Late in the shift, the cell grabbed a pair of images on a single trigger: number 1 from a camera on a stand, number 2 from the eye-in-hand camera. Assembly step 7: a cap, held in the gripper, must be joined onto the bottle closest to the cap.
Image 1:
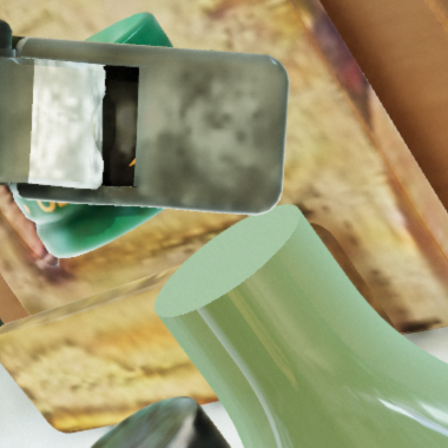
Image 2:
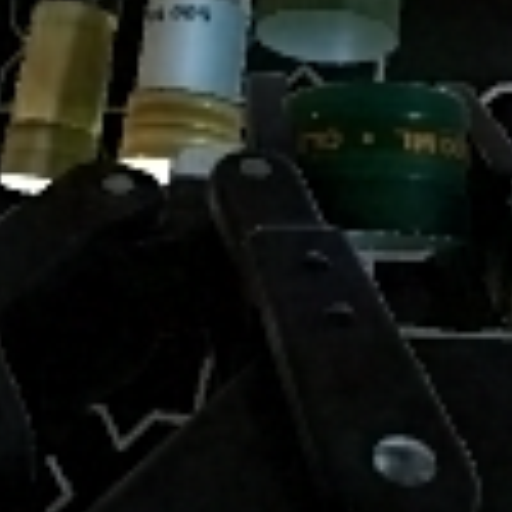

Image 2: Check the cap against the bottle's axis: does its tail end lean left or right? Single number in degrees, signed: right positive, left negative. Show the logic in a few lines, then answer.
Leading end at (372, 102)
20 mm back along its center line: (372, 222)
If it were straight, that would be at (364, 220)
The difference has a component of 8.2 px right
At about 6.26 px/mm, that's 8.2 / 6.26 = 1.3 mm
Its tail end leans asin(1.3 / 20) = 4° that way, so its leading end points left
Answer: 4

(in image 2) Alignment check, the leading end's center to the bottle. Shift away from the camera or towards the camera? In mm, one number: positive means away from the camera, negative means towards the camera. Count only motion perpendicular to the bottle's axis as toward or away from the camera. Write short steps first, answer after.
Image 2: leading end at (372, 102), bottle at (325, 37)
Image 1: leading end at (144, 201), bottle at (226, 259)
Let g be the gap along the axis, d the offset away from image 2's camera, and s the offset to the right in image 2
s ≈ 8.9 mm
In image 2 it looks 10.2 mm out along the axis: 0.93 g + 0.37 d - 0.01 s = 10.2
In image 1 it looks -4.6 mm across the axis (right is positive): 0.96 d - 0.26 s = -4.6
Solving: g = 12.0 mm, d = -2.4 mm
Answer: 2.4

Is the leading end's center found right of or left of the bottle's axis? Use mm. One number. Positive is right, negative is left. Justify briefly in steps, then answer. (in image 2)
Leading end at (372, 102), bottle at (325, 37)
Gap along the axis ≈ 12.0 mm
Pushed straight on, it lands at (377, 36)
Its miss has a component of 51.4 px right
Scale that way ≈ 5.79 px/mm
Offset = 51.4 / 5.79 = 8.9 mm
Answer: 8.9

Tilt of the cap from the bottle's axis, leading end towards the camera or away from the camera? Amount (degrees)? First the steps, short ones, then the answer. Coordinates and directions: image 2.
If it were straight, the cap would be seen about 72° from end-on
It's seen about 76° from end-on
Its tail end leans 76 - 72 = 4° away from the camera, so its leading end points towards the camera
Answer: 4° towards
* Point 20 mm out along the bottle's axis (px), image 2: (315, 147)
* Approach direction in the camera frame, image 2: [0.11, -0.94, 0.33]
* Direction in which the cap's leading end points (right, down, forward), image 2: [0.04, -0.96, 0.26]
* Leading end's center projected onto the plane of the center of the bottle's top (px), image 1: (191, 265)

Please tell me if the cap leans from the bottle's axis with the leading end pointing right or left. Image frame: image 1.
Left

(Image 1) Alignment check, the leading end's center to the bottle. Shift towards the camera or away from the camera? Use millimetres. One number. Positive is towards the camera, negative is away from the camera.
8.0

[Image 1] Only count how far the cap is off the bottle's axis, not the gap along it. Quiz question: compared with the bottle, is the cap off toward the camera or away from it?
Away from it
